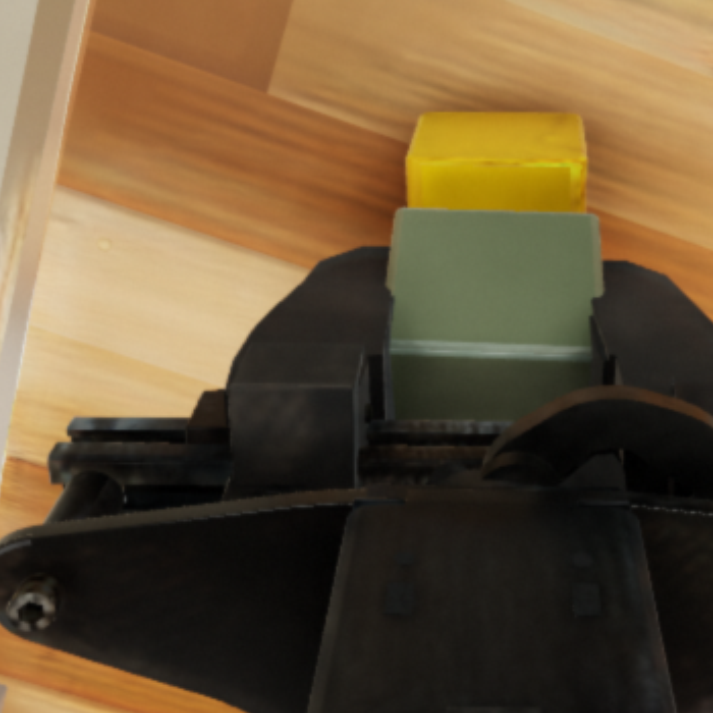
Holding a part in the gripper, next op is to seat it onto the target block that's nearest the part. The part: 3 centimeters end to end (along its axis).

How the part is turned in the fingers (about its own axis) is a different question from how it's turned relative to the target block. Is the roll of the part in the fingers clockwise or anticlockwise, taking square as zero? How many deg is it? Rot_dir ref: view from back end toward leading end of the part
Clockwise, 1.0°
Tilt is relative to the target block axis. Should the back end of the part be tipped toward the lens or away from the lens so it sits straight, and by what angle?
Toward the lens, 17.7°
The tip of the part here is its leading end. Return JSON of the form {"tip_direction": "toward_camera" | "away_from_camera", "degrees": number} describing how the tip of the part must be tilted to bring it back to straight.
{"tip_direction": "away_from_camera", "degrees": 17.7}
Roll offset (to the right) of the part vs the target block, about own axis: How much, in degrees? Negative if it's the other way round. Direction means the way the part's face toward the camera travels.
2.0
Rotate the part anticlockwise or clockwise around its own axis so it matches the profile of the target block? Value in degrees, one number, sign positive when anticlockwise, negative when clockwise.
2.0
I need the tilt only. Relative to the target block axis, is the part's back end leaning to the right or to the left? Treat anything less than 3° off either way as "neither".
neither
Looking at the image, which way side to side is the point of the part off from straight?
Left
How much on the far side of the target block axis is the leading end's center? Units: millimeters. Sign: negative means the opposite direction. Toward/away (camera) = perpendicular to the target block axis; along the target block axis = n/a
0
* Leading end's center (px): (494, 283)
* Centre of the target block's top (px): (496, 247)
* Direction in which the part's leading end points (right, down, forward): [0.02, -0.69, 0.73]
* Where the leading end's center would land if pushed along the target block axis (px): (497, 248)
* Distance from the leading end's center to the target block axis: 0 mm
